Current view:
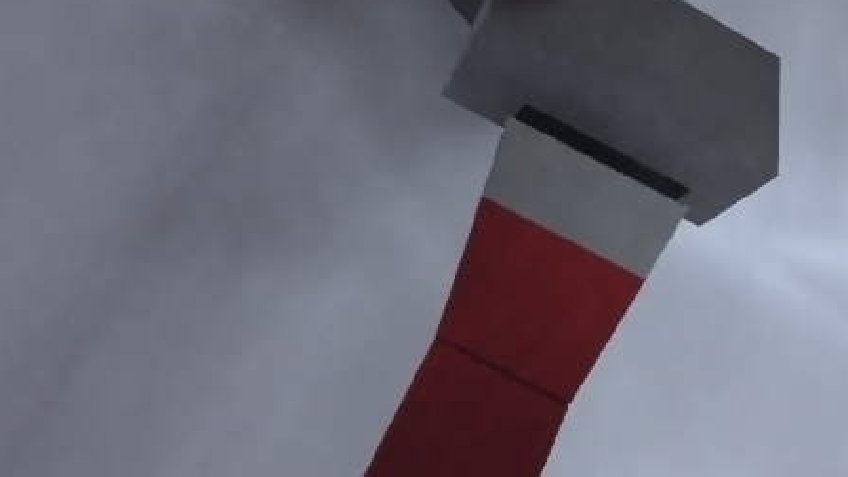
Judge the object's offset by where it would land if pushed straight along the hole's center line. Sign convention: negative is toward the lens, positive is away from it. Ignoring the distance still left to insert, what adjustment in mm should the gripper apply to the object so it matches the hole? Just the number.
7

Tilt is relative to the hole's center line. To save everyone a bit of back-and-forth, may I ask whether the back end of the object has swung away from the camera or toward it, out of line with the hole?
Away

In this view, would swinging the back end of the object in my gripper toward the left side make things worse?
Yes

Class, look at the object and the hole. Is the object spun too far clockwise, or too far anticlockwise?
anticlockwise

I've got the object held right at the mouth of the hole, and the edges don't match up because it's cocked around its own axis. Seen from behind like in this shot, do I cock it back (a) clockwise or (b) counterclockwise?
a

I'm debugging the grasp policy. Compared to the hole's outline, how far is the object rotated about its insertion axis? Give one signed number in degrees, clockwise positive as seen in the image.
-10°
